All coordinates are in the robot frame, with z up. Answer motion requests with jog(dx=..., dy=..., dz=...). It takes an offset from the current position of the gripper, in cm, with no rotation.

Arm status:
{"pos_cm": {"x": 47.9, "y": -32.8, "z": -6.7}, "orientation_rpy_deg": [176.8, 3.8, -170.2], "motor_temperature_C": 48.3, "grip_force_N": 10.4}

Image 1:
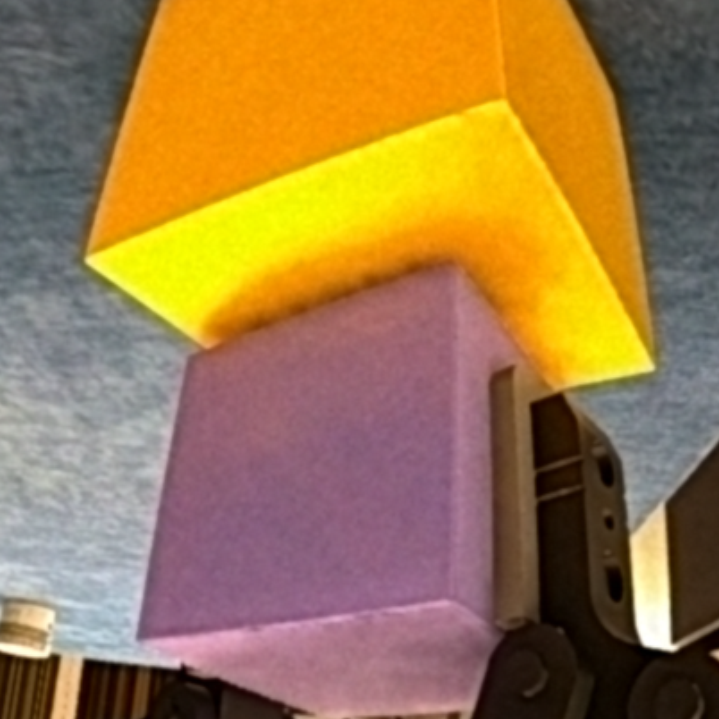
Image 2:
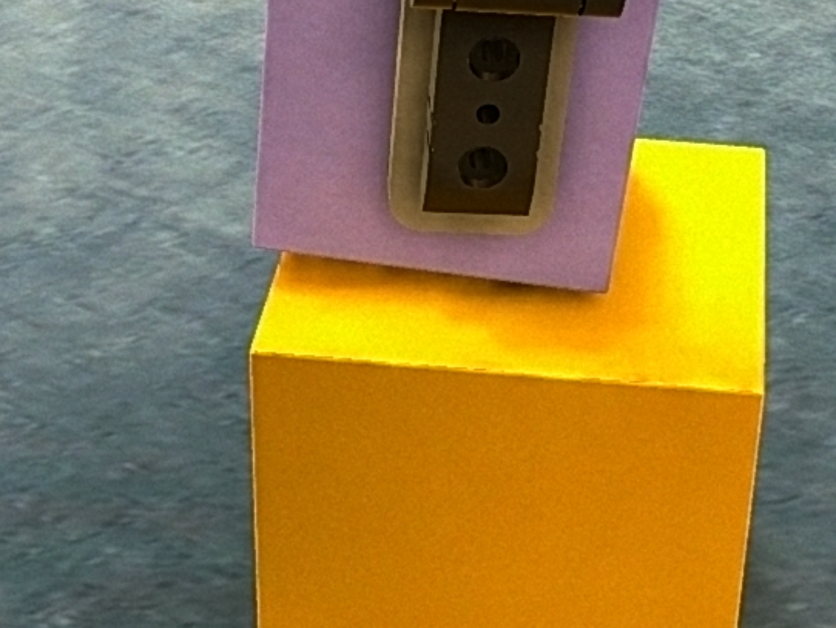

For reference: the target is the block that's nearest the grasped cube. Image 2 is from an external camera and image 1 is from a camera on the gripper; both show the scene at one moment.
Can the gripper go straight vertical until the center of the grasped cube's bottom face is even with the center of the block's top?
jog(dx=0.0, dy=0.0, dz=-0.6)
